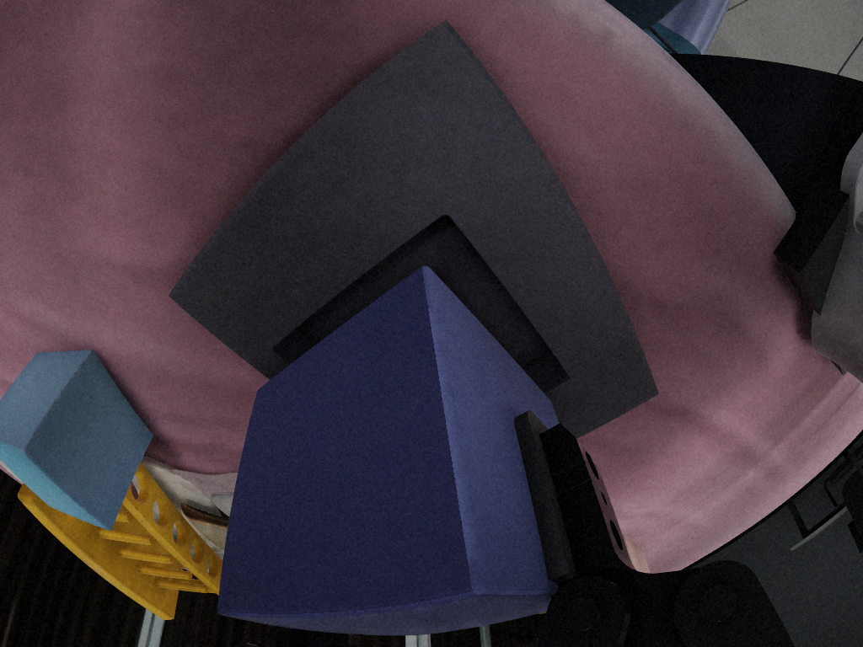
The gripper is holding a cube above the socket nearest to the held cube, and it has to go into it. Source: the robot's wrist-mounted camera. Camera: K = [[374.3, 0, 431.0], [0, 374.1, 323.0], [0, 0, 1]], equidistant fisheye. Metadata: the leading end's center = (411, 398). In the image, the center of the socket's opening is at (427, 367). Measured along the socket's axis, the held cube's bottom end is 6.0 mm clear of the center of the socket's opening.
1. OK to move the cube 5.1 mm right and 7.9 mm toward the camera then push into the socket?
Not yet. Tilt the cube's rear end 4 deg left and 3 deg toward the camera, pivoting on its leading end. Then make that move, and guide it straight in.

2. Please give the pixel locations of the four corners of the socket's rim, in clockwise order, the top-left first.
(270, 349), (446, 212), (570, 378), (416, 455)

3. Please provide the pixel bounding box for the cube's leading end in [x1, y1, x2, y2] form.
[256, 261, 551, 471]

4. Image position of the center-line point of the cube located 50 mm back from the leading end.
(426, 557)

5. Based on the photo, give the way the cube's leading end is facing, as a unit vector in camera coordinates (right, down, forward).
[-0.10, -0.64, 0.76]

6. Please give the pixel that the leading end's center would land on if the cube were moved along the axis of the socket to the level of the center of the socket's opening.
(411, 384)
